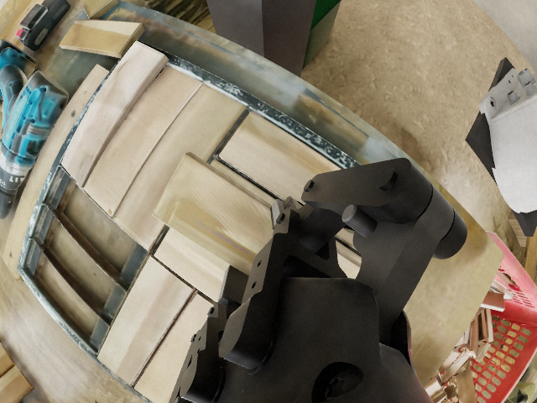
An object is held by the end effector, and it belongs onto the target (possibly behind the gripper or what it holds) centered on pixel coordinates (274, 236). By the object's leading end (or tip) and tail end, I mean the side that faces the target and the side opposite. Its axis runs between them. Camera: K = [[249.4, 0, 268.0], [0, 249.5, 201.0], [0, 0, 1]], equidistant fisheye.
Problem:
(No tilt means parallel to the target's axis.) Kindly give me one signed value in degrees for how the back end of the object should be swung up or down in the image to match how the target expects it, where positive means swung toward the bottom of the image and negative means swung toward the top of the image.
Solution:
-18°

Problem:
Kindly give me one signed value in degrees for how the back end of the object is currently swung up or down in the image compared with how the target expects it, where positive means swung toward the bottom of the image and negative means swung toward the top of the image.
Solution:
+18°

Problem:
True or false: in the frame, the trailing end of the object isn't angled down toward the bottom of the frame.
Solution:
False

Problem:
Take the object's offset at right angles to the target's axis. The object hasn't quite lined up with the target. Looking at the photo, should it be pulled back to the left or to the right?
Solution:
It should be pulled back to the right.

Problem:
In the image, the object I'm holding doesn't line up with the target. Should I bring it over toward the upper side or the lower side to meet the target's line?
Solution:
upper
